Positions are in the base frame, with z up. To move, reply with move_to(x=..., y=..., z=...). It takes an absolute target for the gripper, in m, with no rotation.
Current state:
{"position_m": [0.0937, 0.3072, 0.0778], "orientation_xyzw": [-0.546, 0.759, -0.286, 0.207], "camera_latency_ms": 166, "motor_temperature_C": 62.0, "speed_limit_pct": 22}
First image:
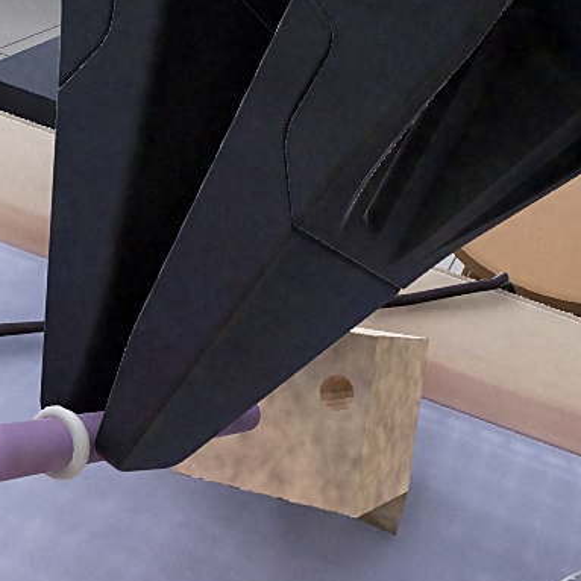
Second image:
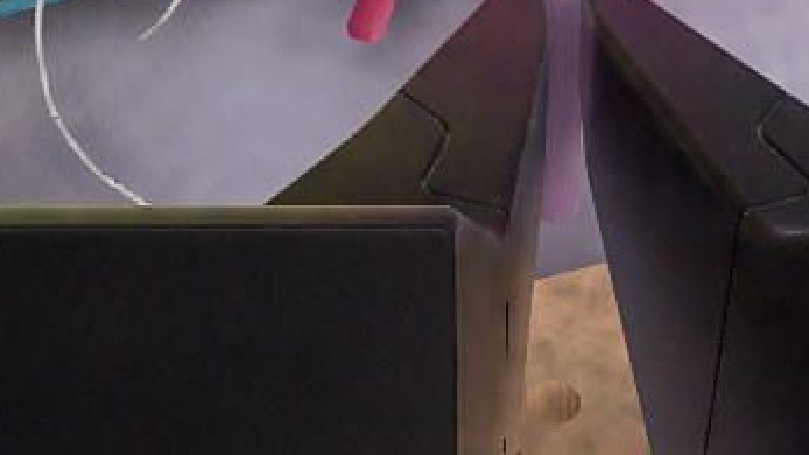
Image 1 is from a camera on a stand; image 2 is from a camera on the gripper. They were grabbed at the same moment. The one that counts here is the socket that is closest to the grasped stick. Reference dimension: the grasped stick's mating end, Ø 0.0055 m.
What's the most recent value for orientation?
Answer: [-0.546, 0.759, -0.286, 0.207]

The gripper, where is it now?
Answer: [0.0937, 0.3072, 0.0778]

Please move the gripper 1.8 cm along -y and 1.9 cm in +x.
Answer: move_to(x=0.1127, y=0.2892, z=0.0778)
